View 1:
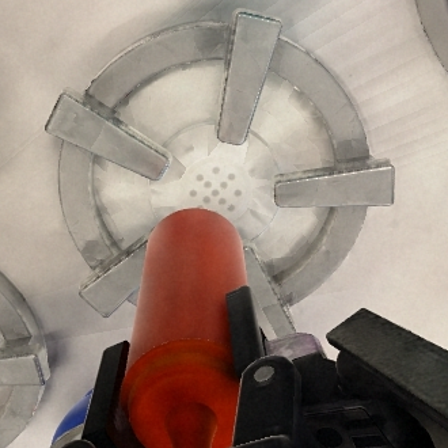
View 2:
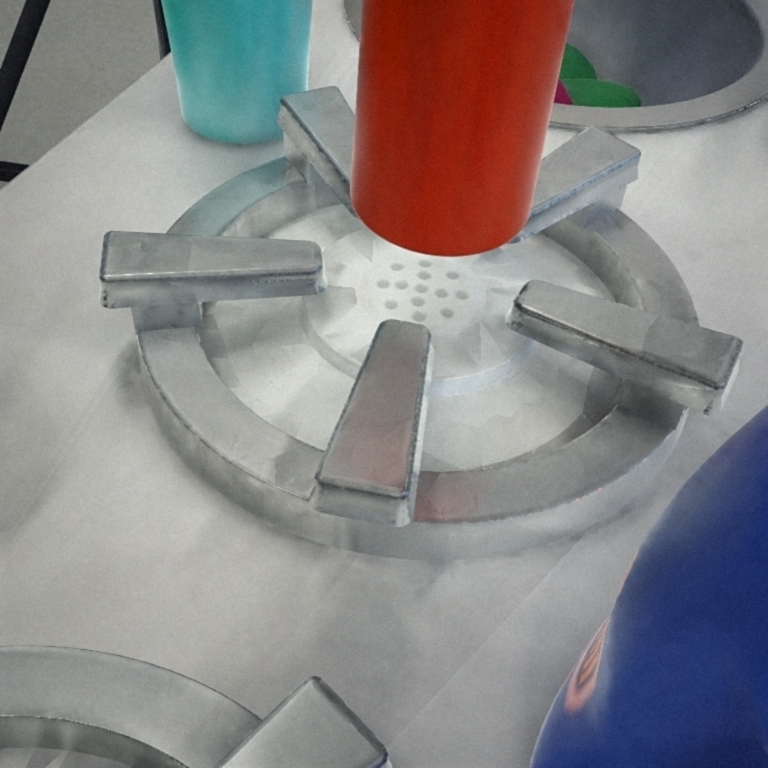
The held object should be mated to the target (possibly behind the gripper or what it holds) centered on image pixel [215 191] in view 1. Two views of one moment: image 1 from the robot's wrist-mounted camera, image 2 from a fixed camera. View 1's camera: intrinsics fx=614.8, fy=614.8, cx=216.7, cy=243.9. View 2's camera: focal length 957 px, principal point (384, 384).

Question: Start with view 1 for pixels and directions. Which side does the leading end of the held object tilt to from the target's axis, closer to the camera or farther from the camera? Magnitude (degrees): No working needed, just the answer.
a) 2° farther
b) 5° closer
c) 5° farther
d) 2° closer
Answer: d

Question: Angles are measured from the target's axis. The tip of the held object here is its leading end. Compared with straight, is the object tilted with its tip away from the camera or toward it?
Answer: It's tilted with its tip toward the camera.

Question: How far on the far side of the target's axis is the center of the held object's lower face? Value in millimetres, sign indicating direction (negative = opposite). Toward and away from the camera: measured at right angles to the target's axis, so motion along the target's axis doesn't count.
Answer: 11.8

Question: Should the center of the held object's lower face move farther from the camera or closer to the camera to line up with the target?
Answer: Closer

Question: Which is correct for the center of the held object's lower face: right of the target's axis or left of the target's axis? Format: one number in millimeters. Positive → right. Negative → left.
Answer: -8.3
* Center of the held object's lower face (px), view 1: (194, 251)
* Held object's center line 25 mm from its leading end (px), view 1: (194, 283)
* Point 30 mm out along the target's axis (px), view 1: (216, 217)
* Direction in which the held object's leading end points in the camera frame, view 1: [-0.03, -0.42, 0.91]
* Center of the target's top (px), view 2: (420, 286)
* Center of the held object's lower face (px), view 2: (439, 201)
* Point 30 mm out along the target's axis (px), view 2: (431, 177)
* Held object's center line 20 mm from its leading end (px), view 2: (452, 111)
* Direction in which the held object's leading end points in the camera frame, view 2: [-0.07, 0.68, 0.73]
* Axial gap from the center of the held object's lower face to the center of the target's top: 34.2 mm
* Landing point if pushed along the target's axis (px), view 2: (425, 329)
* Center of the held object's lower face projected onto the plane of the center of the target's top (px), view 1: (195, 218)

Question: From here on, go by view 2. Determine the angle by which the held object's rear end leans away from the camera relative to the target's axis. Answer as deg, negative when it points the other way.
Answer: -1
